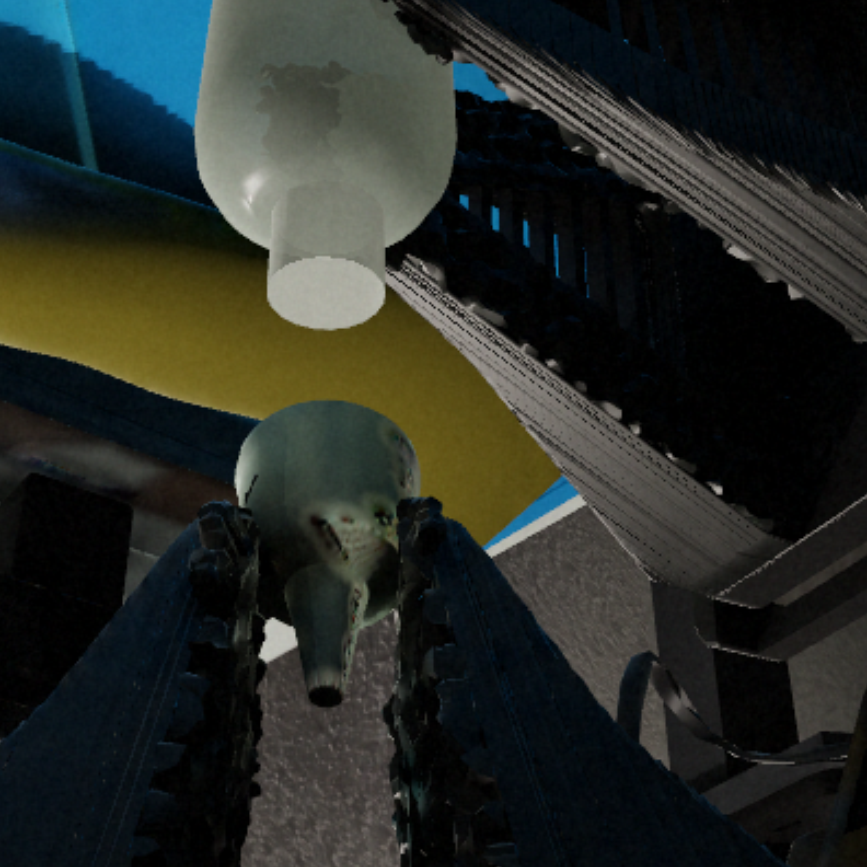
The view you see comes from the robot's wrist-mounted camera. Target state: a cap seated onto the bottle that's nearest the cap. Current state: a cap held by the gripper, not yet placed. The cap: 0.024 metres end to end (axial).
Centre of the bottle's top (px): (325, 294)
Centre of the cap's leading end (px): (328, 472)
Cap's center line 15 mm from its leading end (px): (325, 604)
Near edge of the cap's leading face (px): (330, 398)
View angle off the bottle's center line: 52 degrees
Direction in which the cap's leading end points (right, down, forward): [0.00, -0.45, 0.89]
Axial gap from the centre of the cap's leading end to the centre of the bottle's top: 20 mm
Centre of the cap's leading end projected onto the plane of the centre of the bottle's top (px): (334, 277)
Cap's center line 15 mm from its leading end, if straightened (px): (323, 642)
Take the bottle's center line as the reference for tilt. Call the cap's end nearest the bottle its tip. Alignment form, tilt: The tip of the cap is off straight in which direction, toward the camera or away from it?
The tip is off straight by 20° away from the camera.
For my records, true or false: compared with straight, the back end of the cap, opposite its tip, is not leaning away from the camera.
True
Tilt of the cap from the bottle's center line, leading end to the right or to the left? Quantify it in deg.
0 degrees
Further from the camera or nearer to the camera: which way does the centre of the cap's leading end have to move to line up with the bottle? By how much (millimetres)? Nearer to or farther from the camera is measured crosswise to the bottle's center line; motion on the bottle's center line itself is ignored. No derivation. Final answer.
3 mm further
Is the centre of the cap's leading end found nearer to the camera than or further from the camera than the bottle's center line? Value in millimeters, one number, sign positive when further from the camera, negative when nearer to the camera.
-3
